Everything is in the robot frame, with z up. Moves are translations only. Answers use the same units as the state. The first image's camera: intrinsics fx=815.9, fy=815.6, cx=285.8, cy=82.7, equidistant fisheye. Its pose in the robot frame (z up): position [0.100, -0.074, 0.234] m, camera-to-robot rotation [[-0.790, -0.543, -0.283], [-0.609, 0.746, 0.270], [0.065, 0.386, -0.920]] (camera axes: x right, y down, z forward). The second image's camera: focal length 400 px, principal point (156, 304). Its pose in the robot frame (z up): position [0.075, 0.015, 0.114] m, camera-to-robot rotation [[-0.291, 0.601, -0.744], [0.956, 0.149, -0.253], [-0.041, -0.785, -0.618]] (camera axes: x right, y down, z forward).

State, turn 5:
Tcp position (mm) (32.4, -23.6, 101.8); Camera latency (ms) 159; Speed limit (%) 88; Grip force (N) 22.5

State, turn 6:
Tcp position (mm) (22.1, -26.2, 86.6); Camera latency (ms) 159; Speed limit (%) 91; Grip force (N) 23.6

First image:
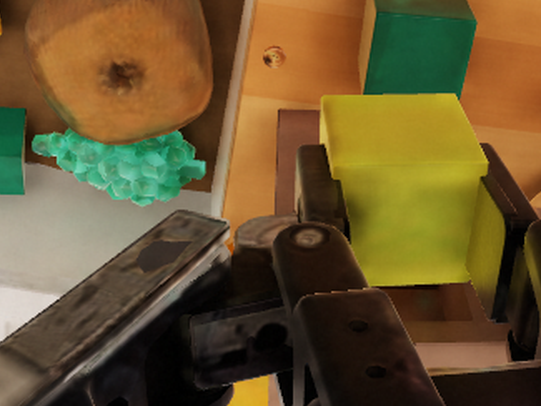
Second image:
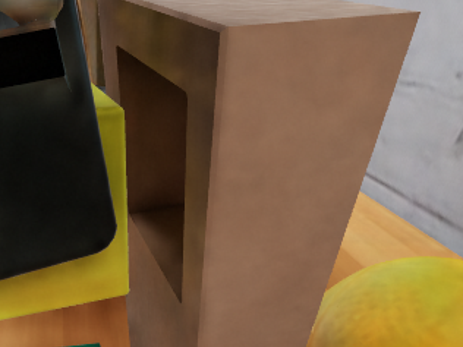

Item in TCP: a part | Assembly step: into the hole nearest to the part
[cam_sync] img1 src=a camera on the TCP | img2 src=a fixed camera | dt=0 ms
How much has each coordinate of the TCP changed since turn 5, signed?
(-10.3, -2.6, -15.2)

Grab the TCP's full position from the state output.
(22.1, -26.2, 86.6)

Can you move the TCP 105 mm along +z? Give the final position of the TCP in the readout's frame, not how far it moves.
(22.1, -26.2, 191.6)

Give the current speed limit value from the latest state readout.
91%
